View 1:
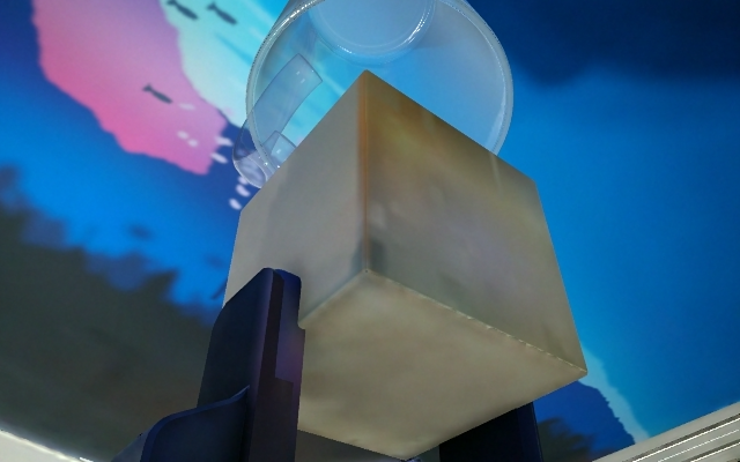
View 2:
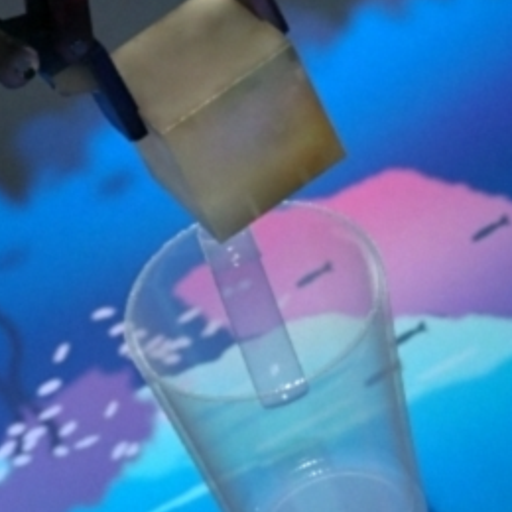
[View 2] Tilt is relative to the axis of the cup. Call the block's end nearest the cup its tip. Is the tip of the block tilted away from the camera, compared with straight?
No
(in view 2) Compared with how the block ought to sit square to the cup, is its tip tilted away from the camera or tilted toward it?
Toward it
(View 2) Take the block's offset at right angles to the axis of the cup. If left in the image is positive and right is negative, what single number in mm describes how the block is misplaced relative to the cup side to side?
-13 mm
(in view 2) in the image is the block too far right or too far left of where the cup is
too far right
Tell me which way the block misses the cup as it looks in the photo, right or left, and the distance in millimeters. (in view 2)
Right, 13 millimeters
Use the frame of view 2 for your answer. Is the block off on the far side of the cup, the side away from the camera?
No
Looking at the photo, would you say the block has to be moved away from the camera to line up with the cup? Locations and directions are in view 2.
Yes
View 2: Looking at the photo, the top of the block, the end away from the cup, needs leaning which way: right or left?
right
